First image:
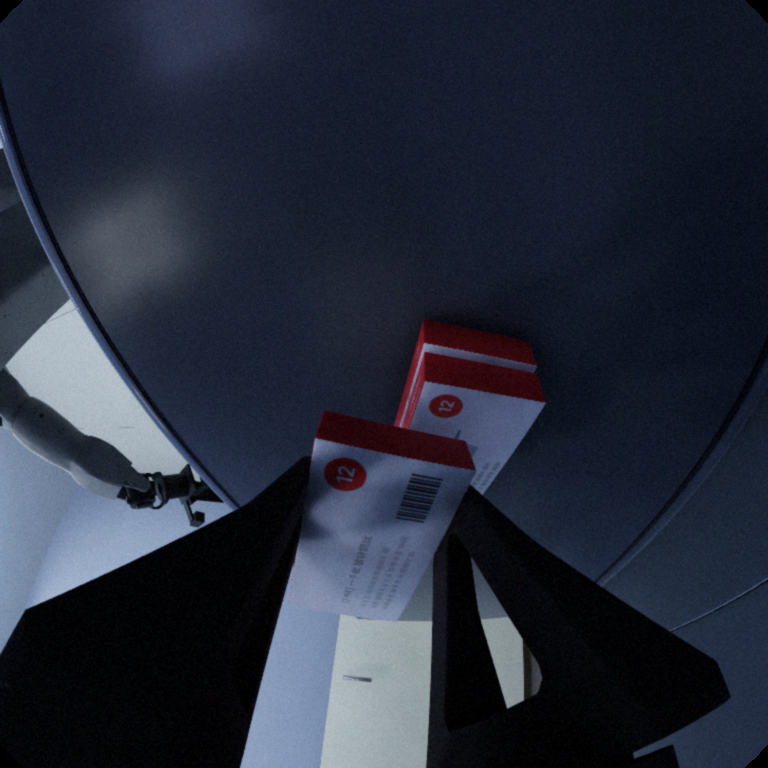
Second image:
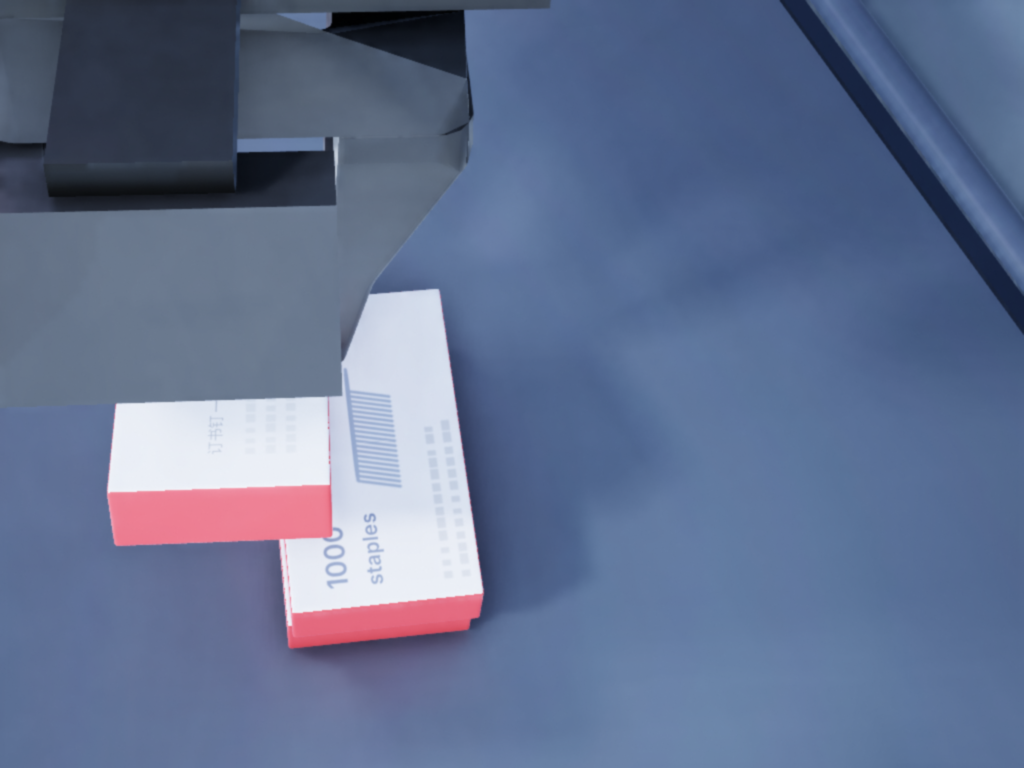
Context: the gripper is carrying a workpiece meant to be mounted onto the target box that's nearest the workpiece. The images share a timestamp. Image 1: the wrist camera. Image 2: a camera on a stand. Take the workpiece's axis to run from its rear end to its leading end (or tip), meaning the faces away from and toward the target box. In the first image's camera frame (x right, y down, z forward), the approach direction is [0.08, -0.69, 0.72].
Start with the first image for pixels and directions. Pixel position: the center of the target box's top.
[452, 463]
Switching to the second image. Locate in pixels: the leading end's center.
[228, 407]
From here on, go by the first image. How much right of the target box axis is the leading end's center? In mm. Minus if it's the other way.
-26.0
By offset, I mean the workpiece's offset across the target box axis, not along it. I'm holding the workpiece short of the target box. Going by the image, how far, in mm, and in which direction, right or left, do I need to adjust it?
26.0 mm, right
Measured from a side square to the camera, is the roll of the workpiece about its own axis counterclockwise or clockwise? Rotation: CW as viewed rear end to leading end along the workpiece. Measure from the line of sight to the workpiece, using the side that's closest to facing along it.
clockwise
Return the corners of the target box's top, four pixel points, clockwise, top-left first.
[423, 380], [548, 403], [469, 512], [382, 502]
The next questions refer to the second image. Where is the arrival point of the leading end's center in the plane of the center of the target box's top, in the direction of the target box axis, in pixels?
[235, 464]
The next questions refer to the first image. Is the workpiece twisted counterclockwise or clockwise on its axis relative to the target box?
clockwise
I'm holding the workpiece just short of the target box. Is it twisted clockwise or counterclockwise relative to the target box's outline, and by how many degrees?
Clockwise, 4 degrees.
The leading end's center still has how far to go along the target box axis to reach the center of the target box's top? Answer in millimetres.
24.2 mm
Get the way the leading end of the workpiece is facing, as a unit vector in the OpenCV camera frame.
[0.00, -0.39, 0.92]
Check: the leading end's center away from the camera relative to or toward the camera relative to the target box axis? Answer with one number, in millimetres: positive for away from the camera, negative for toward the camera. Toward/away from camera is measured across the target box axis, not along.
-3.2
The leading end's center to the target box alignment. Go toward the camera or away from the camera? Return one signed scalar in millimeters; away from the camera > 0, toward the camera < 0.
3.2
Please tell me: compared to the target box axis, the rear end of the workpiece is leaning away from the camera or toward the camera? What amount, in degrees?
toward, 20°
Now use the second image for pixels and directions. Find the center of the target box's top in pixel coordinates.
[369, 442]
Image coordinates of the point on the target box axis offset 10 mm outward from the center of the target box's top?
[370, 419]
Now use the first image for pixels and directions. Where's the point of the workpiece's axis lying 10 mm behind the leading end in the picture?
[365, 547]
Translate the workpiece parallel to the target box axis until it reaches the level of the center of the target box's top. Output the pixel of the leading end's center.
[374, 455]
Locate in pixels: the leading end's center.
[366, 522]
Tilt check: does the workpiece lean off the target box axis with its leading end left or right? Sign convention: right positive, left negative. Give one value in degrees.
-5
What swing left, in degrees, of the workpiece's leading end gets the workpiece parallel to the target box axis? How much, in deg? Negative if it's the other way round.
-5
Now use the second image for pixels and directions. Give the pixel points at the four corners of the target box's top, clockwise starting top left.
[260, 299], [441, 285], [486, 595], [290, 616]
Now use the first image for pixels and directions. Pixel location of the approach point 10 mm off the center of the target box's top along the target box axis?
[454, 489]
